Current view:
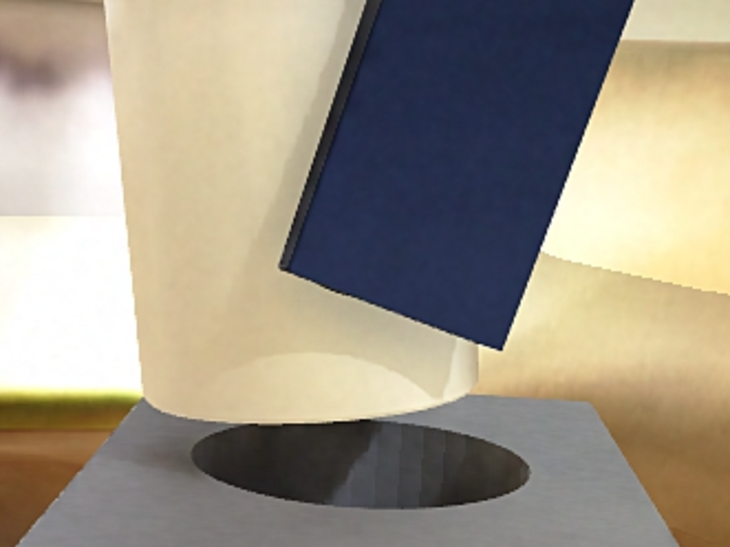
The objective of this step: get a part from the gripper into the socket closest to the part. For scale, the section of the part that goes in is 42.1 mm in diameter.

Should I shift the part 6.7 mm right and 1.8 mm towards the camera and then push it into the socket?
No. Swing the part's top 6 degrees right, pivoting on its bottom. Then make that move, and guide it straight in.
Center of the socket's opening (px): (362, 458)
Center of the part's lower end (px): (313, 389)
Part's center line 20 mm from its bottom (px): (303, 229)
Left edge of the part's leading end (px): (144, 396)
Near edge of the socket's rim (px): (364, 508)
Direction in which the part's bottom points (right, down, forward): [0.02, 0.96, 0.29]
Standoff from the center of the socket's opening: 8.2 mm
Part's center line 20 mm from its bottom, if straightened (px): (319, 229)
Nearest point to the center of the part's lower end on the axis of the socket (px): (366, 396)
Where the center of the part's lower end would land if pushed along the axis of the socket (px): (310, 452)
